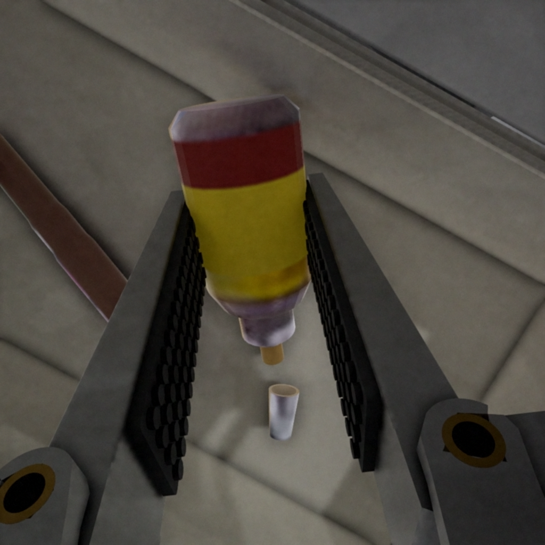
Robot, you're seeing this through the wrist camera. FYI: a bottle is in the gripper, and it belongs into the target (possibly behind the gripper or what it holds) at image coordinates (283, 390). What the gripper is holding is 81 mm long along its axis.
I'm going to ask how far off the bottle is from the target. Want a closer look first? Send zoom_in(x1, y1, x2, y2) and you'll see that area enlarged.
zoom_in(170, 240, 350, 420)
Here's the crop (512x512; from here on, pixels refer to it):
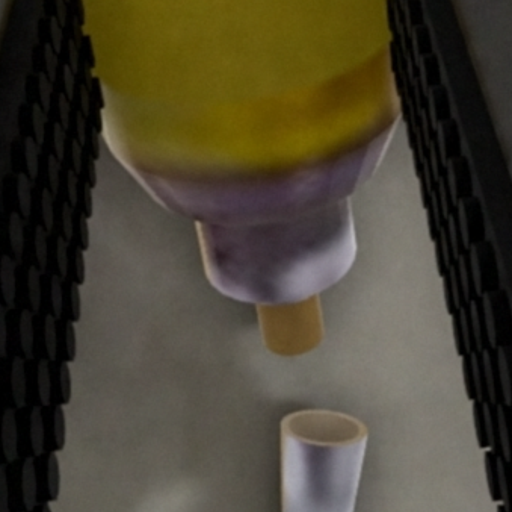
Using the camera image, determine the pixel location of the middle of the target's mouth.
(323, 427)
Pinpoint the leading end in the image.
(293, 335)
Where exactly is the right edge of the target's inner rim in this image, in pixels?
(359, 431)
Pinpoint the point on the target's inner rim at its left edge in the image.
(288, 424)
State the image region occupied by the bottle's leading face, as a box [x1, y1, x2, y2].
[262, 314, 324, 356]
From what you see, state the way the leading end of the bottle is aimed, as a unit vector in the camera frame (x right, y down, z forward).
[0.13, 0.88, 0.46]
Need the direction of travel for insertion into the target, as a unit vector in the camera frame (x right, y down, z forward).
[-0.08, 0.99, 0.11]
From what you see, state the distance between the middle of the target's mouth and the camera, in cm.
14.4 cm
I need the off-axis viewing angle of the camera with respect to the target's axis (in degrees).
67
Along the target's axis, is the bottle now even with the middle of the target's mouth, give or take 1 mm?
no
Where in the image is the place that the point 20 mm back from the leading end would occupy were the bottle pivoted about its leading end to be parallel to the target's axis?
(307, 169)
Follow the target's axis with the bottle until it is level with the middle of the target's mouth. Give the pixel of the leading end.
(285, 431)
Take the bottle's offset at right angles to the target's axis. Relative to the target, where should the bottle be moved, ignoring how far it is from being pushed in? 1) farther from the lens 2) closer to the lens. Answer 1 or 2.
1
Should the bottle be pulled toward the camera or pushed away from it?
pushed
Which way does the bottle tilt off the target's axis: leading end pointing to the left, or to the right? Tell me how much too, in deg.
11° right
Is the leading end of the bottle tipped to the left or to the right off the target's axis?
right
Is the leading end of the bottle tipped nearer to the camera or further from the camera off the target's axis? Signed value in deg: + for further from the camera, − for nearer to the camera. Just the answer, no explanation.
22
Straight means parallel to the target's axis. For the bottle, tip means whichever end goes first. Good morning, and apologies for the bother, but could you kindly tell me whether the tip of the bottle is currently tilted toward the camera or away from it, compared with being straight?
Away
